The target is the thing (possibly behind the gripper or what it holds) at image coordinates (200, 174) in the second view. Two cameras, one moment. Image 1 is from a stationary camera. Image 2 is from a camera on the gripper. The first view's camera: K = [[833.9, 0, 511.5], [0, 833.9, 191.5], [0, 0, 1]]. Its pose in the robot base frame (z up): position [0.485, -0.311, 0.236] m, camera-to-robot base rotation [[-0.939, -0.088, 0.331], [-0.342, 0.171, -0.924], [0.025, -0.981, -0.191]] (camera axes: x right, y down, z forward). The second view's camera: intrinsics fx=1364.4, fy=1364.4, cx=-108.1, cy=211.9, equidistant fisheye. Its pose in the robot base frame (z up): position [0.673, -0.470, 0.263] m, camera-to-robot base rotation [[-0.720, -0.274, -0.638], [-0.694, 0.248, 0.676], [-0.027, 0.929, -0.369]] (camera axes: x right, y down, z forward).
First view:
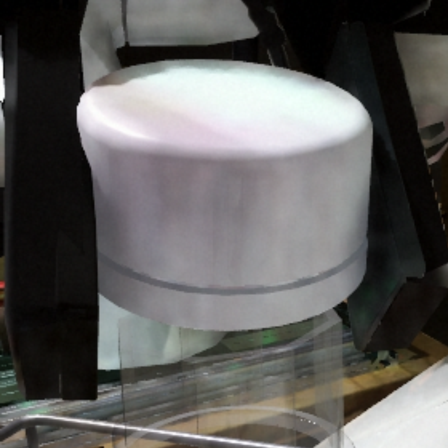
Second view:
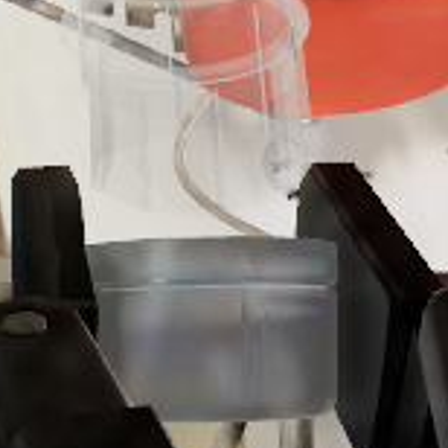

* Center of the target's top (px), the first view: (229, 319)
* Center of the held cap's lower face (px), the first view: (229, 256)
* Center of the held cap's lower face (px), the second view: (203, 247)
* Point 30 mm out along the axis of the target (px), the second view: (213, 428)
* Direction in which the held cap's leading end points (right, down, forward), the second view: [0.00, -0.99, 0.11]
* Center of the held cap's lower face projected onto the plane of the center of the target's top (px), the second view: (199, 180)
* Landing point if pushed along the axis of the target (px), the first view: (232, 323)

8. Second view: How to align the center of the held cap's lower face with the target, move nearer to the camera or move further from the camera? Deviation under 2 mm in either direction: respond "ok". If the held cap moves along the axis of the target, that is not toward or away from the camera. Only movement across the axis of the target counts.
ok

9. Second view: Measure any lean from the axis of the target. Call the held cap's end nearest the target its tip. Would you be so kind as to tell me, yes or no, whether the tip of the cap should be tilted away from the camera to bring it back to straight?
Yes

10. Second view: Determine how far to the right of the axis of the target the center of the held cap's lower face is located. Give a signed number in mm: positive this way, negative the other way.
-0.2
